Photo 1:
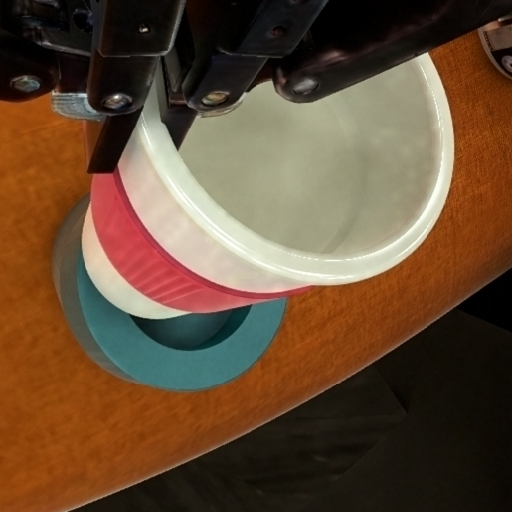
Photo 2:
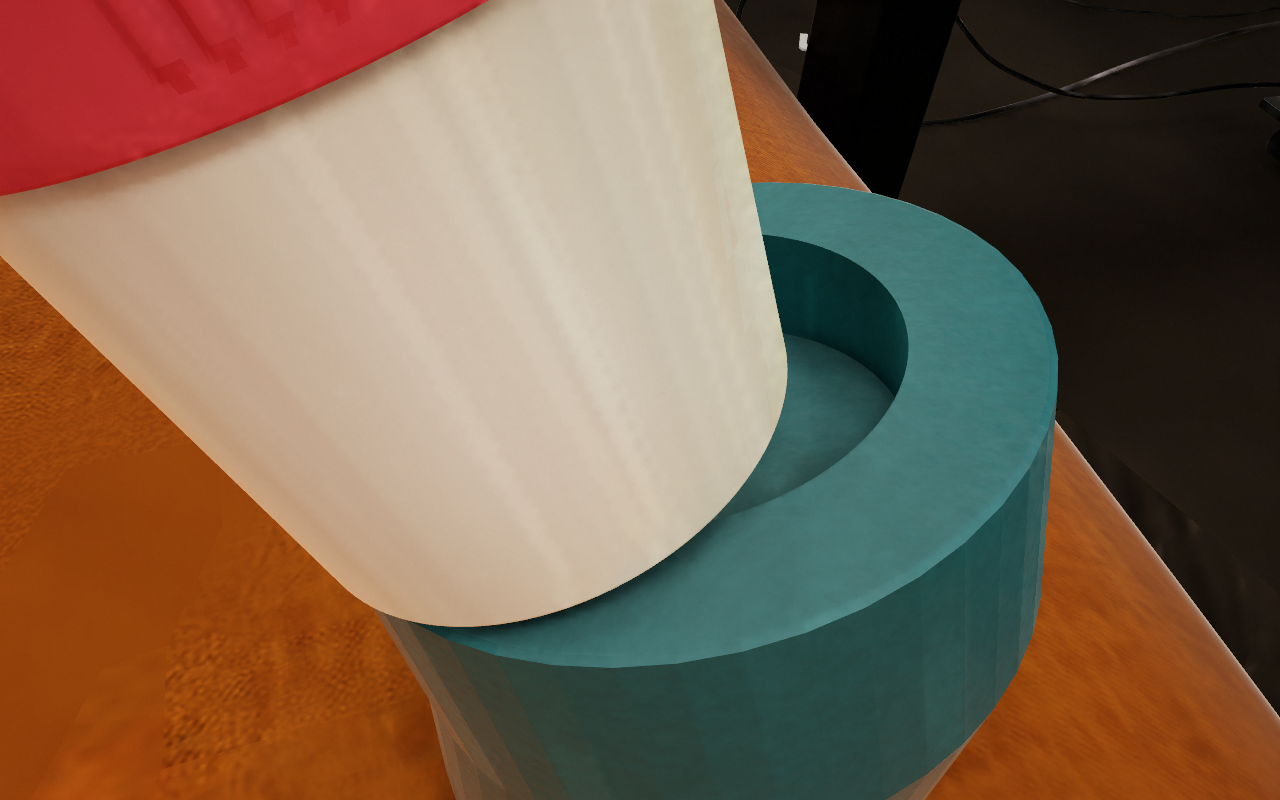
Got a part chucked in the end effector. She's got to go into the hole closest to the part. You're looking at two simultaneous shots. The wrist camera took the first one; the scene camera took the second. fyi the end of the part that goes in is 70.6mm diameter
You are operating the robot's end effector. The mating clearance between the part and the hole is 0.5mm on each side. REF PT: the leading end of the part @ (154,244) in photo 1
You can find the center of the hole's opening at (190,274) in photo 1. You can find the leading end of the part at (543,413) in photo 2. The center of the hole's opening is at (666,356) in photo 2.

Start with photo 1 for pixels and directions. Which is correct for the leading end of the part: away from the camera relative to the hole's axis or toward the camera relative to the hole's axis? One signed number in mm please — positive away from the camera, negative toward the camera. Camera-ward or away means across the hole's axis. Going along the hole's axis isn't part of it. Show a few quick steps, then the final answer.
Photo 1: leading end at (154,244), hole at (190,274)
Photo 2: leading end at (543,413), hole at (666,356)
Let g be the gap along the axis, d the offset away from photo 1's camera, and s the offset downward in photo 1
s ≈ -18.4 mm
In photo 1 it looks -12.7 mm out along the axis: 0.38 g + 0.92 d + 0.07 s = -12.7
In photo 2 it looks -3.6 mm out along the axis: 0.81 g + 0.59 d = -3.6
Solving: g = 6.6 mm, d = -15.1 mm
Answer: -15.1

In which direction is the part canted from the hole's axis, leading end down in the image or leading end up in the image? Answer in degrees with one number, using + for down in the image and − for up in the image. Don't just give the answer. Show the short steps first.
Leading end at (154,244)
50 mm back along its center line: (185,214)
If it were straight, that would be at (196,226)
The difference has a component of 14.7 px up in the image
At about 2.6 px/mm, that's 14.7 / 2.6 = 5.7 mm
Its back end leans asin(5.7 / 50) = 7° that way, so its leading end points down in the image
Answer: 7

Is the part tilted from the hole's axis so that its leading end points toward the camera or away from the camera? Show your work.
Leading end at (154,244)
50 mm back along its center line: (185,214)
If it were straight, that would be at (196,226)
The difference has a component of 5.9 px toward the camera
At about 2.34 px/mm, that's 5.9 / 2.34 = 2.5 mm
Its back end leans asin(2.5 / 50) = 3° that way, so its leading end points away from the camera
Answer: away
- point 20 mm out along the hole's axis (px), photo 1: (207,269)
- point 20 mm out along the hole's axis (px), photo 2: (639,244)
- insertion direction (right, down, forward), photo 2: [0.21, 0.76, 0.62]
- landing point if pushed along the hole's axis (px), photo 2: (555,448)
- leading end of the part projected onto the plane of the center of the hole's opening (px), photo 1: (150,246)

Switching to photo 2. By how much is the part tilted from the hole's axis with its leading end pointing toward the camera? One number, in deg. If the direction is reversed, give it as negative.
-2

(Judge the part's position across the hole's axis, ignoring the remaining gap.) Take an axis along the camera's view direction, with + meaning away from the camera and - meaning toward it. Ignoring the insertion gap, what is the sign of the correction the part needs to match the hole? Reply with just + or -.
+

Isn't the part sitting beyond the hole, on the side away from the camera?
No
